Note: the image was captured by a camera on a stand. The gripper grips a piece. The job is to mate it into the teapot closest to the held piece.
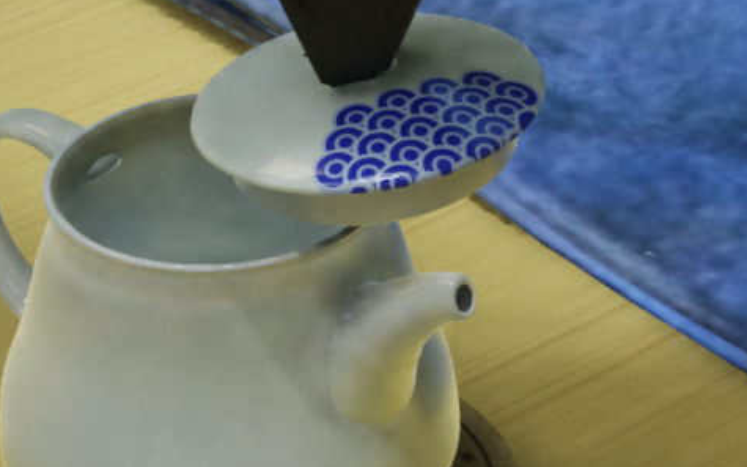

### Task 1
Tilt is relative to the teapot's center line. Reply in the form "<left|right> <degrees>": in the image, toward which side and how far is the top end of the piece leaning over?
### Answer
left 6
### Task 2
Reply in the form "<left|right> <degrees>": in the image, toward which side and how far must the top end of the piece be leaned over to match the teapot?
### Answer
right 6
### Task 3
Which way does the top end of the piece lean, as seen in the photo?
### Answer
Left
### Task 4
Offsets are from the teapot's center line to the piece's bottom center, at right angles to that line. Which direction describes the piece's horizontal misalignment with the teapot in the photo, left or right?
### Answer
Right
